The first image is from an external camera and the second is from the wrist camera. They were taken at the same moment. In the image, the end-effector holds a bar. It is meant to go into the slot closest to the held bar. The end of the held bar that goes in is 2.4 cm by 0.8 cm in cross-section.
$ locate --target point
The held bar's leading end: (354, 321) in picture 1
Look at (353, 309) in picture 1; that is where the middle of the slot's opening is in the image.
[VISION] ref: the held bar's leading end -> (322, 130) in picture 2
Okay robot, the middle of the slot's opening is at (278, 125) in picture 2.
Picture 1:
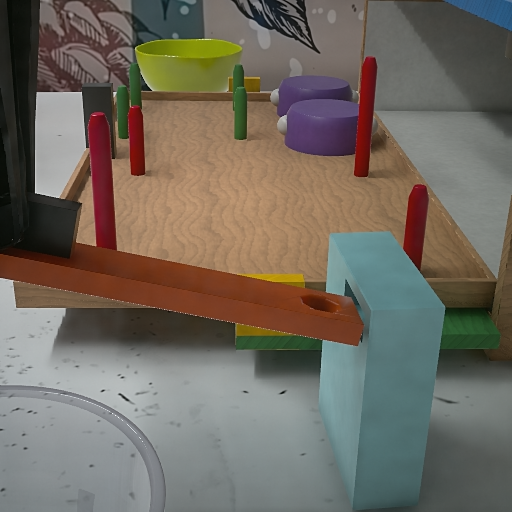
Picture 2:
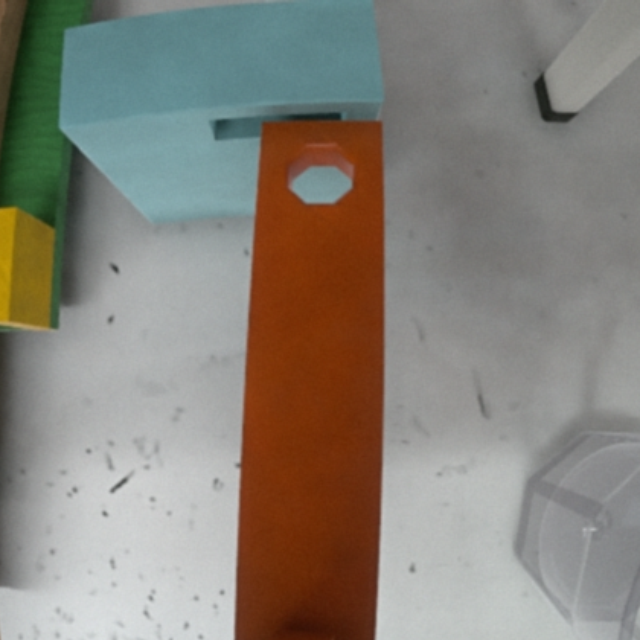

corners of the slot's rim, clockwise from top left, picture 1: (345, 278), (364, 314), (362, 343), (343, 305)
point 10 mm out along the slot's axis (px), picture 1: (325, 311)
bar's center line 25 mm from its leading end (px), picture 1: (283, 307)
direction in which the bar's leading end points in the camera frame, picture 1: [0.97, 0.20, 0.13]
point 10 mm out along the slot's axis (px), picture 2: (280, 170)
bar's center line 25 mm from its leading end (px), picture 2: (319, 238)
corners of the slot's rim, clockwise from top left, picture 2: (208, 120), (346, 112), (342, 133), (215, 140)
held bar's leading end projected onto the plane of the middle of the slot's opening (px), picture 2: (322, 122)
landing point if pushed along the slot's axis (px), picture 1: (360, 320)
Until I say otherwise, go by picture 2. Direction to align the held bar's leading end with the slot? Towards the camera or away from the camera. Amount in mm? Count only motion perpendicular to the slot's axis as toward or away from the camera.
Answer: 0.3 mm away
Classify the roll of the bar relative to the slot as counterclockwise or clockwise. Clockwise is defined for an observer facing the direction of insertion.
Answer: counterclockwise
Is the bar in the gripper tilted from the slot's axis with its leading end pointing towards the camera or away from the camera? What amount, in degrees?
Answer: 13° away
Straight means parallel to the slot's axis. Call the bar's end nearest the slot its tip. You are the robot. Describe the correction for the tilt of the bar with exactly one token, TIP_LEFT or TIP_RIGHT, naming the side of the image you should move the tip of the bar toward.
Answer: TIP_LEFT
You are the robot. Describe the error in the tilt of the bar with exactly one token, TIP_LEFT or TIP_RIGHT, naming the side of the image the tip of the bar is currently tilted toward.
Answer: TIP_RIGHT
